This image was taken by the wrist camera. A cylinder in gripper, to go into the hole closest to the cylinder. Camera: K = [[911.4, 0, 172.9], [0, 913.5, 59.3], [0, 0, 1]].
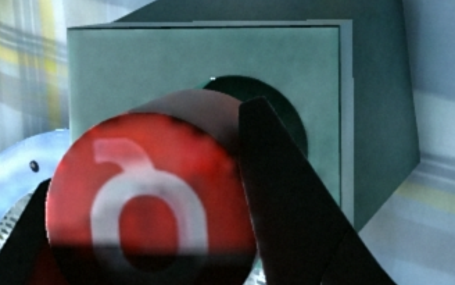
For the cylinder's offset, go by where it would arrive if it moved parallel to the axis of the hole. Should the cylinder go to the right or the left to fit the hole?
It should go to the left.
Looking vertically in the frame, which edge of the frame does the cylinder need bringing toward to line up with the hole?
The bottom edge
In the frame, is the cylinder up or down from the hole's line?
It's up from the line in the frame.
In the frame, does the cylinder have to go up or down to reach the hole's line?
It has to go down in the frame.
